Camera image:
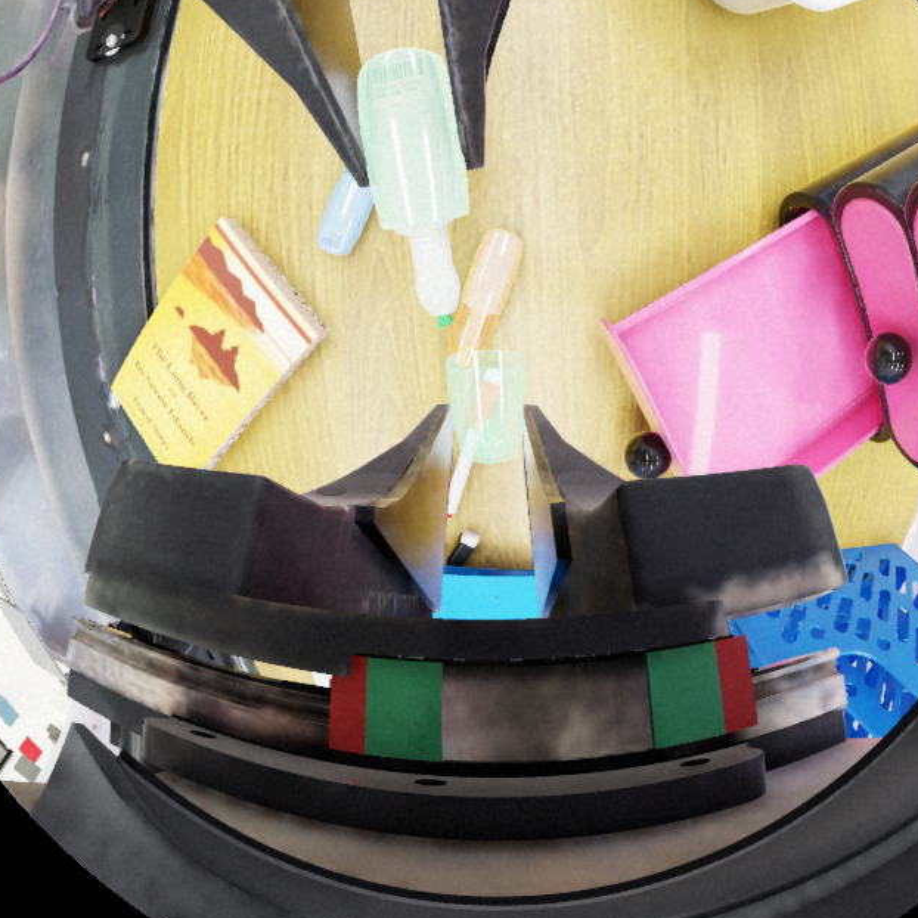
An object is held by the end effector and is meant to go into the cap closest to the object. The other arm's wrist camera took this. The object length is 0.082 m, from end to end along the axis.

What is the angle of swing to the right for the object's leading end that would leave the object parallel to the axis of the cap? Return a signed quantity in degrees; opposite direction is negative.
-7
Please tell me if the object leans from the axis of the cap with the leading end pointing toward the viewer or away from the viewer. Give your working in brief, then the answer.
If it were straight, the object would be seen about 70° from end-on
It's seen about 67° from end-on
Its tail end leans 70 - 67 = 3° toward the viewer, so its leading end points away from the viewer
Answer: away
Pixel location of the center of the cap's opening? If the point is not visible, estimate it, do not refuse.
(485, 358)
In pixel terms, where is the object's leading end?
(445, 327)
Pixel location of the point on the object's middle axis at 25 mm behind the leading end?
(430, 248)
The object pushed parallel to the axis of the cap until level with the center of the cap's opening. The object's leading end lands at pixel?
(448, 359)
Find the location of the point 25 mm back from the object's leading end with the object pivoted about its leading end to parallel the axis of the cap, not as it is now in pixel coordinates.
(440, 246)
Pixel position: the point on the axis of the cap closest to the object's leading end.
(484, 326)
